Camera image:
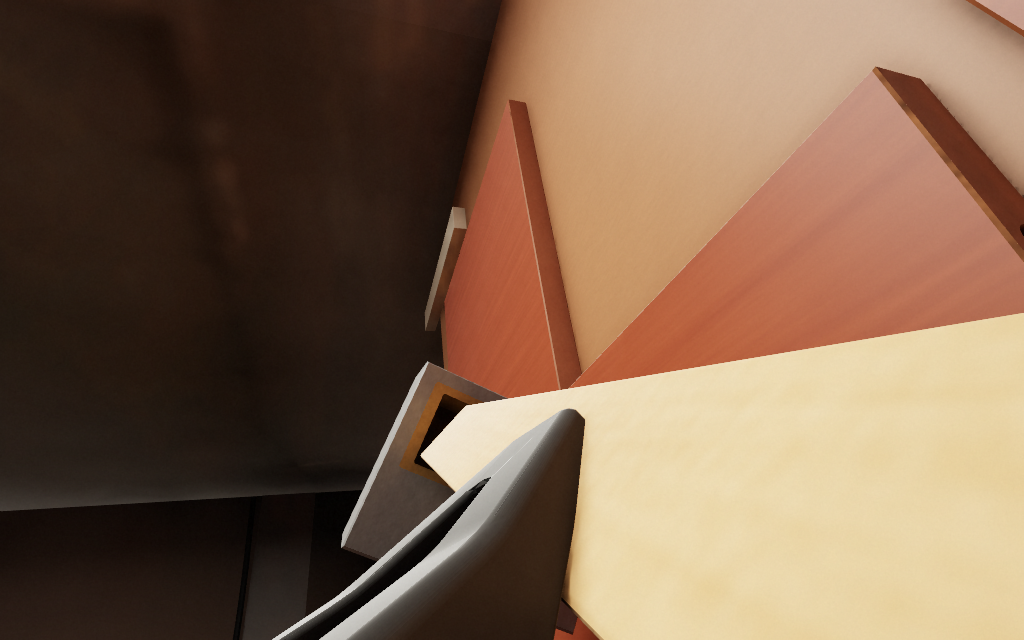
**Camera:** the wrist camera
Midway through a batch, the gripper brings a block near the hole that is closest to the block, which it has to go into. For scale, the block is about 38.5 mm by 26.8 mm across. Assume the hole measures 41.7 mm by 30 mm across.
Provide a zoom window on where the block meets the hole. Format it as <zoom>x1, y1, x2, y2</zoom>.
<zoom>310, 260, 680, 630</zoom>
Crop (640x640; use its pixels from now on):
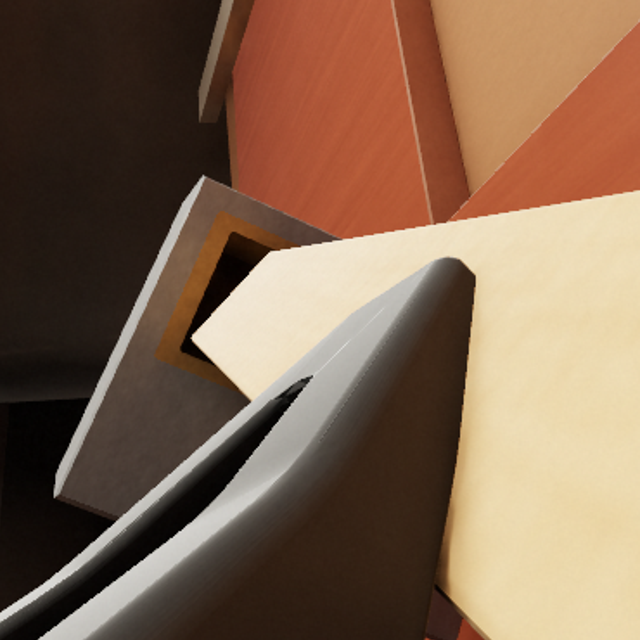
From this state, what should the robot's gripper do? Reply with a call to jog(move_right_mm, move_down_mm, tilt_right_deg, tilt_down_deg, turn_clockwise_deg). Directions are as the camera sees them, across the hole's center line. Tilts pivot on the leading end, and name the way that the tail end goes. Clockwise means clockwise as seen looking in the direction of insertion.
jog(-0.4, -6.2, 3, -5, -20)
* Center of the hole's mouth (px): (285, 323)
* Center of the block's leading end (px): (290, 350)
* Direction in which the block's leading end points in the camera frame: [-0.25, 0.19, 0.95]
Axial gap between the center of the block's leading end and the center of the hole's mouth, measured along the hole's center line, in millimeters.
Unclear when looking along the axis: roughly 0 to 22 mm. A side view would help.
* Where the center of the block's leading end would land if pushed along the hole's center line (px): (286, 350)
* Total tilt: 6°
